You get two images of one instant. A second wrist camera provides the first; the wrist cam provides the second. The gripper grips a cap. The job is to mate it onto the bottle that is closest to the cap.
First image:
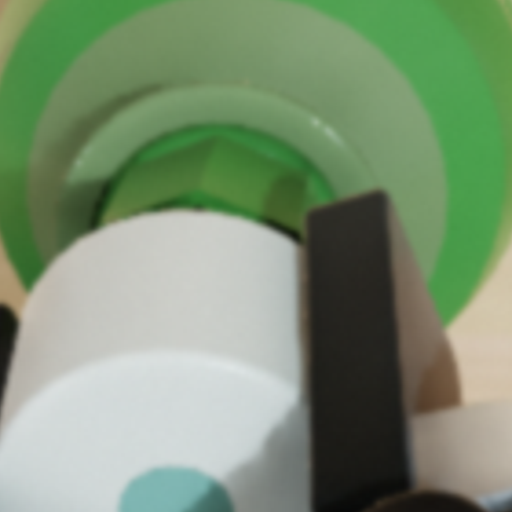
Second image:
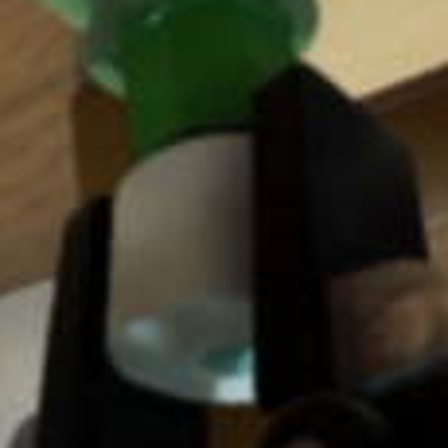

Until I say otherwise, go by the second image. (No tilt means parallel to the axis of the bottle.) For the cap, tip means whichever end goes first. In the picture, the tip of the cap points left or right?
right
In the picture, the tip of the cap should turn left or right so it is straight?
left
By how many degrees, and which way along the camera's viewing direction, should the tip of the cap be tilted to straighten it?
12° toward the camera
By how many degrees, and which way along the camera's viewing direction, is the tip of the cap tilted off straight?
12° away from the camera
